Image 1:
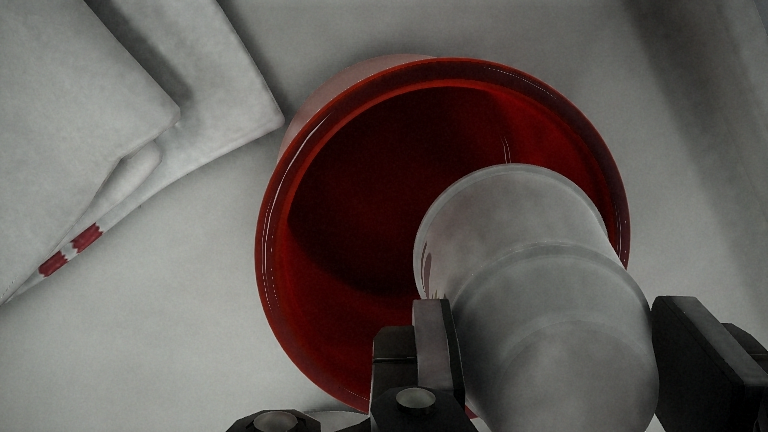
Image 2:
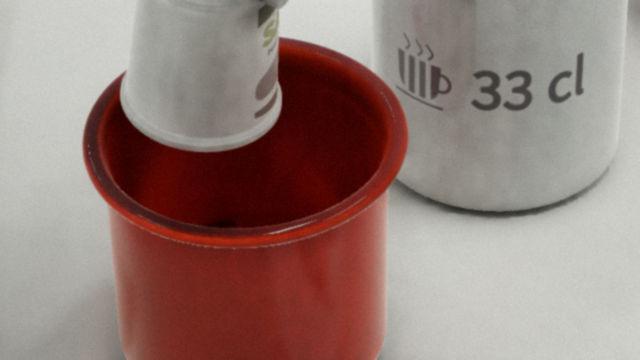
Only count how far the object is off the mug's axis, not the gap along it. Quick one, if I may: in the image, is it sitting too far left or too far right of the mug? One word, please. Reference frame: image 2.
left
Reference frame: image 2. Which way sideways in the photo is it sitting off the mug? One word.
left
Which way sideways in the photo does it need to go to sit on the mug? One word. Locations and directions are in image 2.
right
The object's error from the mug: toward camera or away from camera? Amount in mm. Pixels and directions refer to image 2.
Away from camera, 7.0 mm.
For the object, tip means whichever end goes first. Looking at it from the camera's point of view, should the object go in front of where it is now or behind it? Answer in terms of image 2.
front
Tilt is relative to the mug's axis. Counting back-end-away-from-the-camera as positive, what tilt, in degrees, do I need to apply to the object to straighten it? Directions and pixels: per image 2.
3 degrees
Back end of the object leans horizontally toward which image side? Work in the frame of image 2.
Right
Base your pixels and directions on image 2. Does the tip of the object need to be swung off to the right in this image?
Yes.
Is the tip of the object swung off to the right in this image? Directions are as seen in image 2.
No.
